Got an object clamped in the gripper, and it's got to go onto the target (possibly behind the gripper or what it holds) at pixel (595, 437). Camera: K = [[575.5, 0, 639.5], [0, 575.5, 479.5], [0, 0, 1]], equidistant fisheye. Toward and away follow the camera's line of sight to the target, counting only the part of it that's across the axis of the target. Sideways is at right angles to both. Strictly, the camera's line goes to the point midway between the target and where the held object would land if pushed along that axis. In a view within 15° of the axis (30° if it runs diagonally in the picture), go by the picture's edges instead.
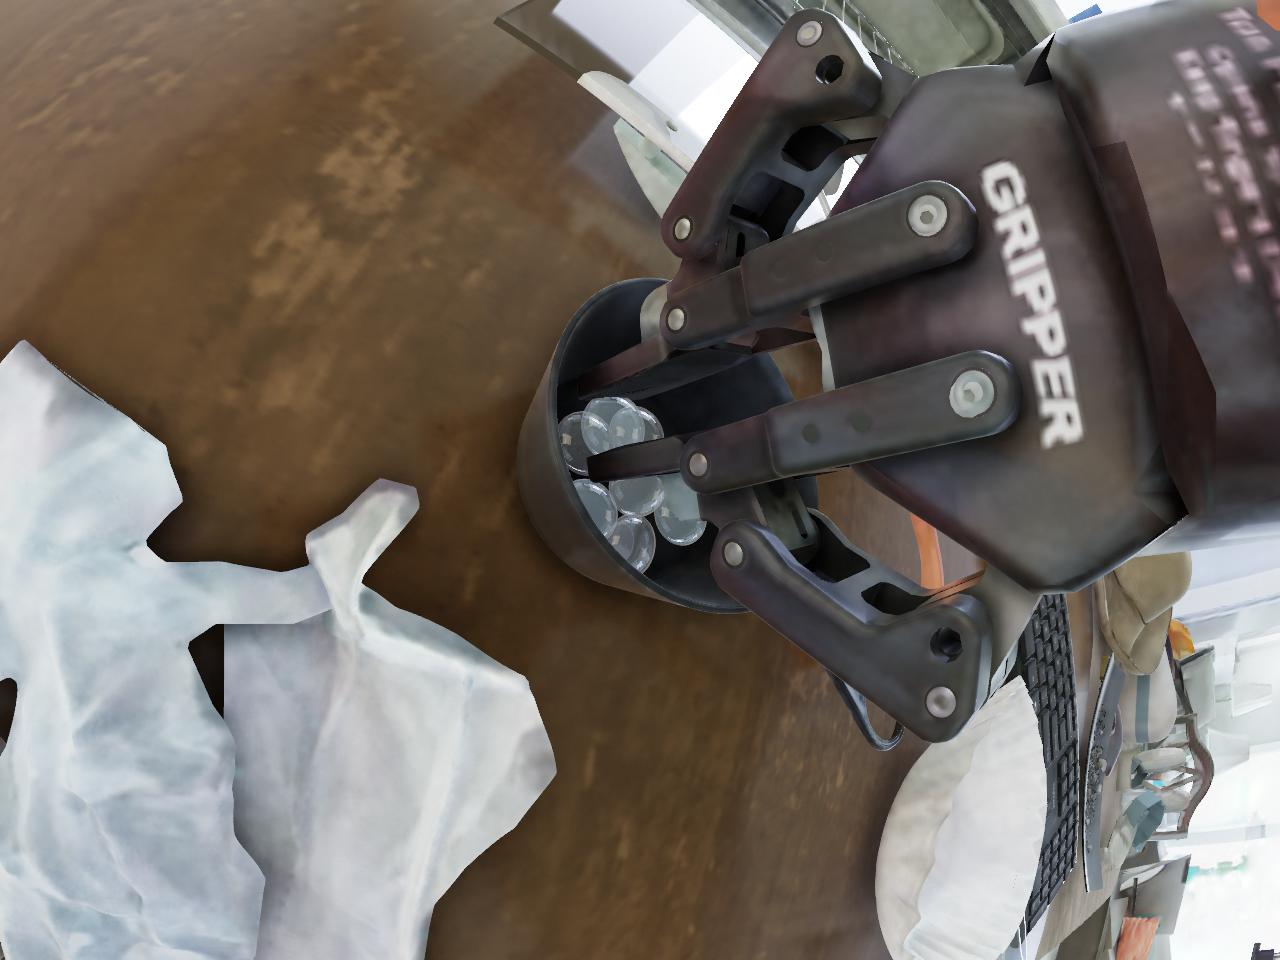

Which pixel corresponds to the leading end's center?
[606, 429]

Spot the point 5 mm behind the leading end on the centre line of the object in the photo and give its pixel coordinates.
[616, 426]

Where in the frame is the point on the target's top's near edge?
[581, 445]

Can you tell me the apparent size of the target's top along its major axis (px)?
40

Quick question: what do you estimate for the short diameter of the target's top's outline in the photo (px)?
32

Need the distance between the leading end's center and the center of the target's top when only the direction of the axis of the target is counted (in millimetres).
5.3

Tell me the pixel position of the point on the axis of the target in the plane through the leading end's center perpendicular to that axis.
[605, 431]

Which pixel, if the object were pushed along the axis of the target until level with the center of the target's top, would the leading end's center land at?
[596, 435]

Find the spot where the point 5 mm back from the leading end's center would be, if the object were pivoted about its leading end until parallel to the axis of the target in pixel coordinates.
[616, 424]

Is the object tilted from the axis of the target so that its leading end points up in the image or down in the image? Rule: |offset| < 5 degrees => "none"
Up

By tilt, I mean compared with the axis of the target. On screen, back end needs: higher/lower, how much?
Higher, 7°

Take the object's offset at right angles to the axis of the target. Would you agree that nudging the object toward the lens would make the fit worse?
No

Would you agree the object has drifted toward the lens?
No

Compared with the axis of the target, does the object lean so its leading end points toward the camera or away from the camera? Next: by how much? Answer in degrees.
4 degrees away
